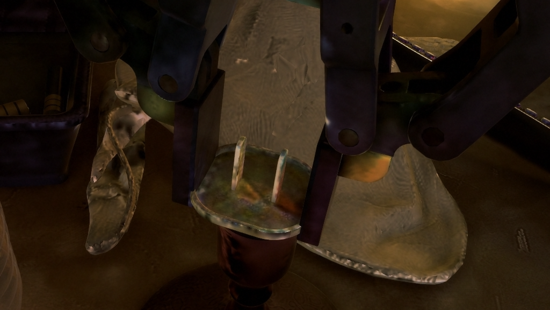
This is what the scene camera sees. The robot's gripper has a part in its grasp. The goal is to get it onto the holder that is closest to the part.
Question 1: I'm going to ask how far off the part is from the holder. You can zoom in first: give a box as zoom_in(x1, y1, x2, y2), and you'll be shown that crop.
zoom_in(120, 110, 320, 310)
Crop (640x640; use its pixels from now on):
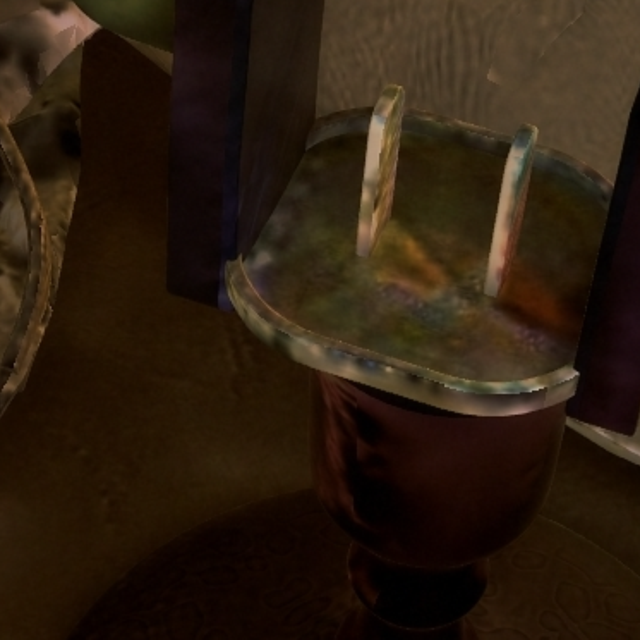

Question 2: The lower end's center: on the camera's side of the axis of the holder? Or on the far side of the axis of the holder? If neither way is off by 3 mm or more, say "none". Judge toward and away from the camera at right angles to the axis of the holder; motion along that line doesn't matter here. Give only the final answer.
none

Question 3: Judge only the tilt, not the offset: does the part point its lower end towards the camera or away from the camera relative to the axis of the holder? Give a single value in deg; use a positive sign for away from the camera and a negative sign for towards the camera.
+0.6

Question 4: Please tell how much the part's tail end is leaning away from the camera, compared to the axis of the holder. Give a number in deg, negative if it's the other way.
-0.6
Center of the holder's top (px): [450, 301]
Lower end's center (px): [434, 264]
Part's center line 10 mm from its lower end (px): [445, 187]
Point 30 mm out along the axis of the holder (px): [480, 63]
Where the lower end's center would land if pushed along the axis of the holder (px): [428, 312]
